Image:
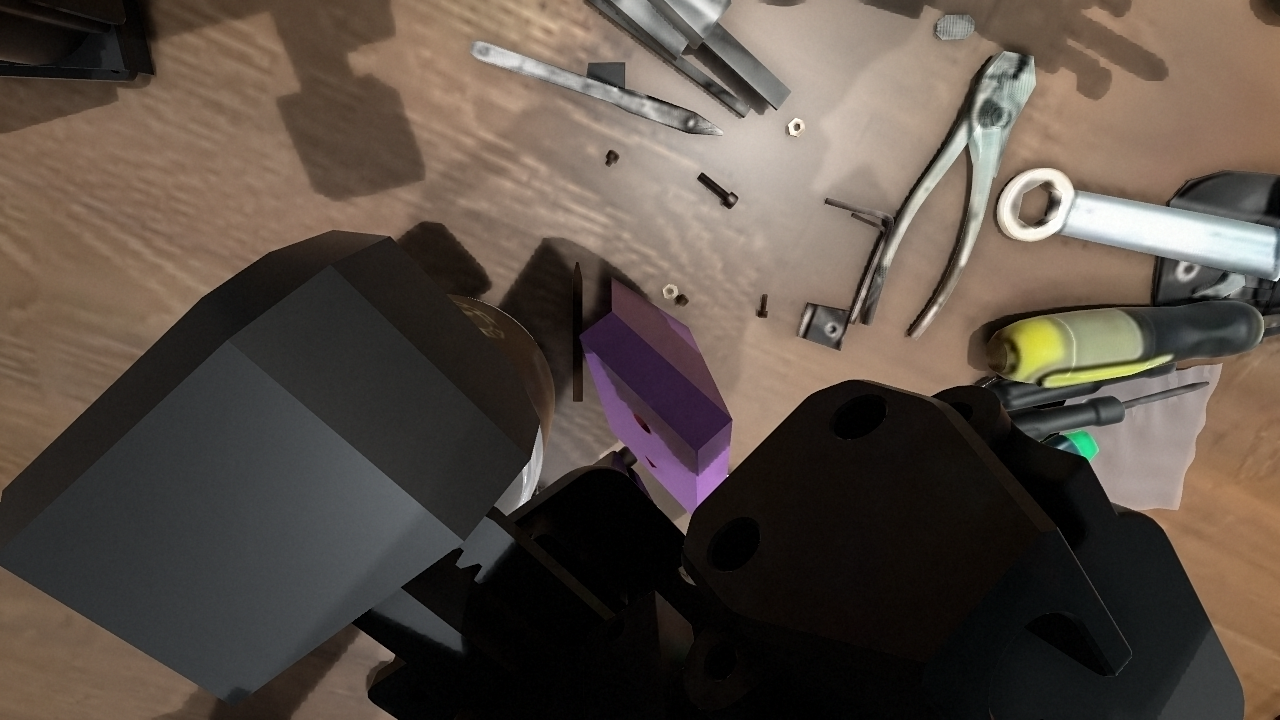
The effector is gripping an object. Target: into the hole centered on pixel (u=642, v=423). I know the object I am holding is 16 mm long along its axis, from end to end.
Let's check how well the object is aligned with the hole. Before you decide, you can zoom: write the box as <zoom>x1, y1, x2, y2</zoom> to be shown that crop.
<zoom>610, 390, 740, 520</zoom>
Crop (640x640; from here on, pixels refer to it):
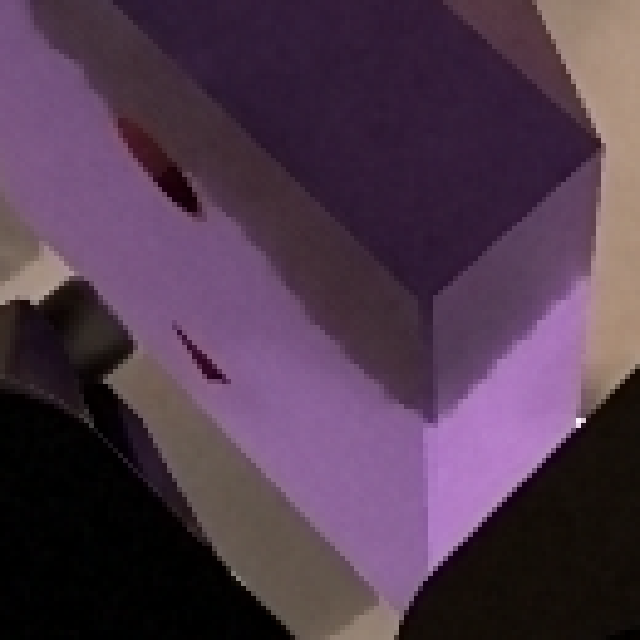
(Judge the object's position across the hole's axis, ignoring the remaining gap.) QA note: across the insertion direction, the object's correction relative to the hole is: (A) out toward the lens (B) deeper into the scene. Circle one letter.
B
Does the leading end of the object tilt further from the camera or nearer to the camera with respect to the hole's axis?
Nearer
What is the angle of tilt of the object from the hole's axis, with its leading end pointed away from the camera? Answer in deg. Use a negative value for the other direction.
-12
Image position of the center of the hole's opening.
(158, 165)
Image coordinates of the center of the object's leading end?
(109, 308)
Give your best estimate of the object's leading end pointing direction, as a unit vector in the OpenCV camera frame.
[0.77, -0.64, 0.07]
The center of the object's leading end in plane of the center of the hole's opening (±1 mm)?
No
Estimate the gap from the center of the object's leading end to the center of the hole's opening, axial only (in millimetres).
12 mm
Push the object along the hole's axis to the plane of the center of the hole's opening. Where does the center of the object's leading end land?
(245, 192)
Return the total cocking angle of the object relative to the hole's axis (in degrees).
12°
